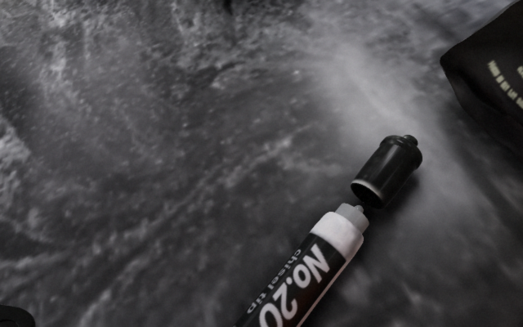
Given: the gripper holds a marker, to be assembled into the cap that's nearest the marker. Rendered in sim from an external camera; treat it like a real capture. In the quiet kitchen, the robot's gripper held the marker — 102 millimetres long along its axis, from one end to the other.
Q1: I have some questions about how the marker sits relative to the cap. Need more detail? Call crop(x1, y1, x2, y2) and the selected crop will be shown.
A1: crop(260, 140, 420, 300)
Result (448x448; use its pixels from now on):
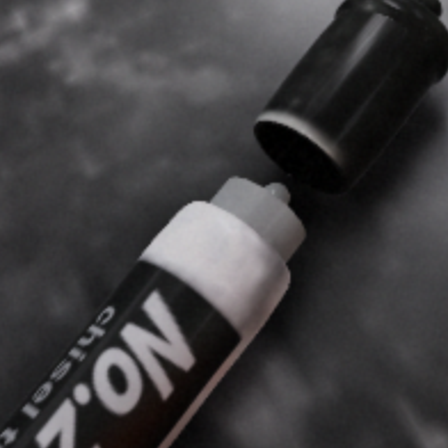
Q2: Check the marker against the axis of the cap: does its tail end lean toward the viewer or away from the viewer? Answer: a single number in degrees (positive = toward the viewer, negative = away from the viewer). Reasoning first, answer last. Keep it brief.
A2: Leading end at (283,186)
30 mm back along its center line: (147,357)
If it were straight, that would be at (148,359)
The difference has a component of 0.8 px toward the viewer
At about 1.26 px/mm, that's 0.8 / 1.26 = 0.6 mm
Its tail end leans asin(0.6 / 30) = 1° that way, so its leading end points away from the viewer
Answer: 1
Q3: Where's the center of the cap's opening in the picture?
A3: (299,158)
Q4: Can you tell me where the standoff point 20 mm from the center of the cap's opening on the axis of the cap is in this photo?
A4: (211,270)
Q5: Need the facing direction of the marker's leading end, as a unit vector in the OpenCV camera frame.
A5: [0.66, -0.69, 0.30]
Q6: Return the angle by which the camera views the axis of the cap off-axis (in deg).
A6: 67
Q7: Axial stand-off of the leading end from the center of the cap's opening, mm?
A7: 4.0 mm
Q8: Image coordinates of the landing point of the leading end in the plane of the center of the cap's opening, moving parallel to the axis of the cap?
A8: (300,165)
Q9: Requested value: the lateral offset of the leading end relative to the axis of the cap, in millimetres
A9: 1.8
